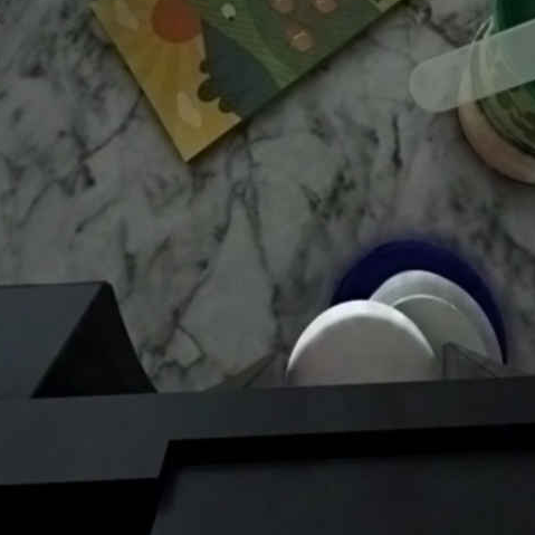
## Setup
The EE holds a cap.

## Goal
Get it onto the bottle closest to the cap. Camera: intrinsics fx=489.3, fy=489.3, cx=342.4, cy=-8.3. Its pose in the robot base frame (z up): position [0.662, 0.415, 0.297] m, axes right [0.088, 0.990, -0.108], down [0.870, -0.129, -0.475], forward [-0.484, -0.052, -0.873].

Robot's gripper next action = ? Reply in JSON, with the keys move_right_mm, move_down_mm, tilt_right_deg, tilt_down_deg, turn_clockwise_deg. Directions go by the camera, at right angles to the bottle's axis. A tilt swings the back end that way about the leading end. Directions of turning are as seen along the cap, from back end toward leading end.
{"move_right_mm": 19.4, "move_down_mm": -2.6, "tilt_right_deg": -7, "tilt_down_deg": -9, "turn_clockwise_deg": 0}

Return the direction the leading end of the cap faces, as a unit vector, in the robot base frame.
[-0.17, -0.11, -0.98]

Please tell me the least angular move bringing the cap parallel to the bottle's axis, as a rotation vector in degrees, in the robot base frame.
[6, -10, 0]

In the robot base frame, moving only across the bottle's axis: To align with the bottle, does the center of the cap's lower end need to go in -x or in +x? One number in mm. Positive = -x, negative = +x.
1
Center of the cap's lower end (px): [363, 392]
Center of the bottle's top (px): [427, 372]
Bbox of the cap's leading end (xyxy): [283, 300, 442, 494]
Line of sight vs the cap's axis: 20°
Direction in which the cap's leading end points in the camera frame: [-0.02, 0.33, 0.94]
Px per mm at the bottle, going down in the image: 4.0

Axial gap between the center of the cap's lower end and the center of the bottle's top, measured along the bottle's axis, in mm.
Unclear when looking along the axis: roughly 4 to 24 mm. A look from the side would settle it.
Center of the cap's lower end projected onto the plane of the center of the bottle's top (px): [366, 381]
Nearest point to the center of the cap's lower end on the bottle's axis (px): [429, 382]
